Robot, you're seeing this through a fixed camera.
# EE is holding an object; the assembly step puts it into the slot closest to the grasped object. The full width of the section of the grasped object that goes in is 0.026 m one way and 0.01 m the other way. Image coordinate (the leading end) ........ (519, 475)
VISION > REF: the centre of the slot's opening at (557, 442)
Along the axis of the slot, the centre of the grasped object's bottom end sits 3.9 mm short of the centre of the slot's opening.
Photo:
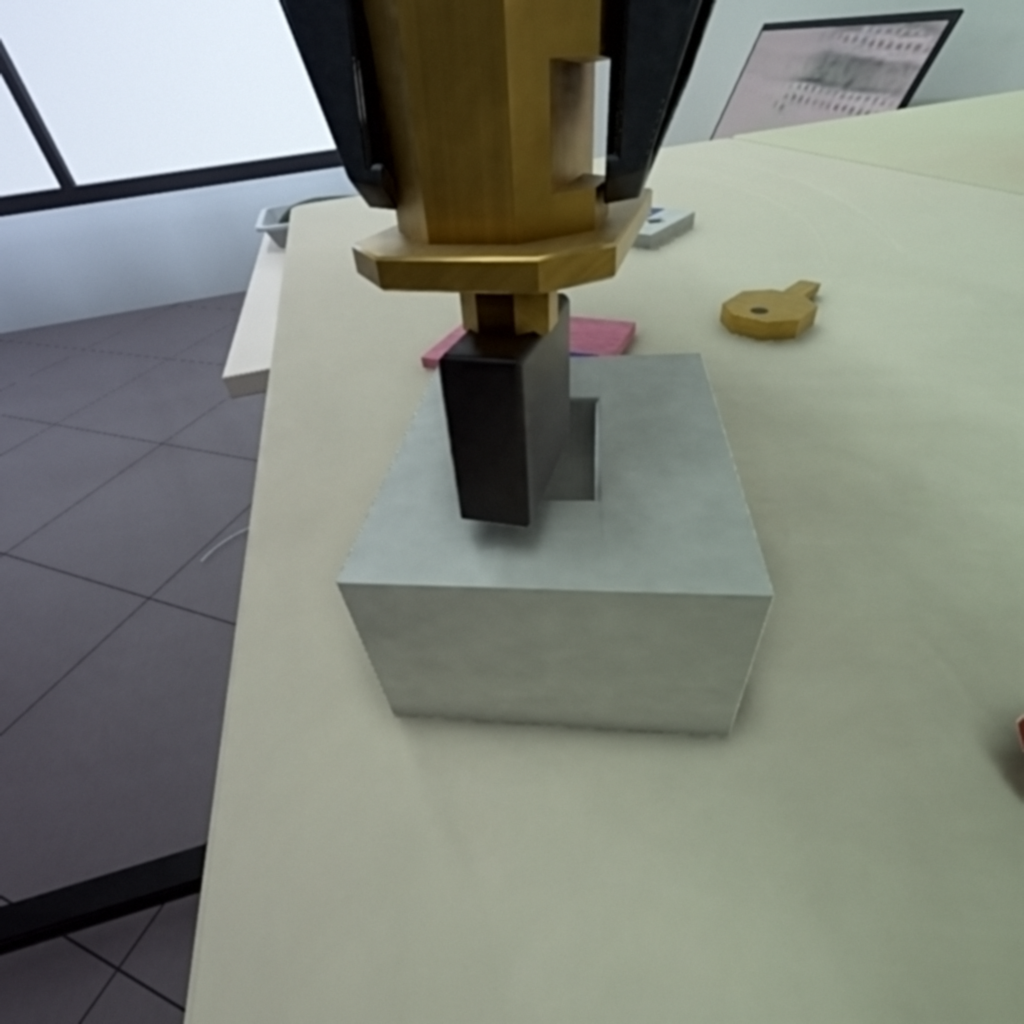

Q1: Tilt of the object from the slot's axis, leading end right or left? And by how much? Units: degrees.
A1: 2° left

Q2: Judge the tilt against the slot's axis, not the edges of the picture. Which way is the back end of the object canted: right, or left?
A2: It's canted right.
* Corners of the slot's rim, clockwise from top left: (524, 399), (598, 397), (598, 498), (505, 498)
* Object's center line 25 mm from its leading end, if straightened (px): (503, 308)

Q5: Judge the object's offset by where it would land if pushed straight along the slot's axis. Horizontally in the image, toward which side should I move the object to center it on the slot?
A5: The right.

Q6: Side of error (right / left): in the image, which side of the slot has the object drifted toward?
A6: Left
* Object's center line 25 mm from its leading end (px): (509, 302)

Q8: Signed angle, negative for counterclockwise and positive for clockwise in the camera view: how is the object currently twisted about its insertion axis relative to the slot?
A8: 10°

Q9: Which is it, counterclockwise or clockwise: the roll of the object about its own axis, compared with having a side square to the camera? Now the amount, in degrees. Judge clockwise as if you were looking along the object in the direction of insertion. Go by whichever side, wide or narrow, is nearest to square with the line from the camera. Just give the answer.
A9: 18° clockwise

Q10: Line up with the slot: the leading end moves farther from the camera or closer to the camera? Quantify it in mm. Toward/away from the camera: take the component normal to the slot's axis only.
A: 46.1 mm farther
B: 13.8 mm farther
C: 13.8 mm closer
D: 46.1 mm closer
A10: B

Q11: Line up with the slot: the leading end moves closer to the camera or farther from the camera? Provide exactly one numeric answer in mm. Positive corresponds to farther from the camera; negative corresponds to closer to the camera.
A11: +13.8
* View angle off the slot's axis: 56°
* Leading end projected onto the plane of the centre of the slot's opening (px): (521, 496)

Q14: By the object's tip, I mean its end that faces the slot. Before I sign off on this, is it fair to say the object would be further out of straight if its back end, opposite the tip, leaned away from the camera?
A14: Yes
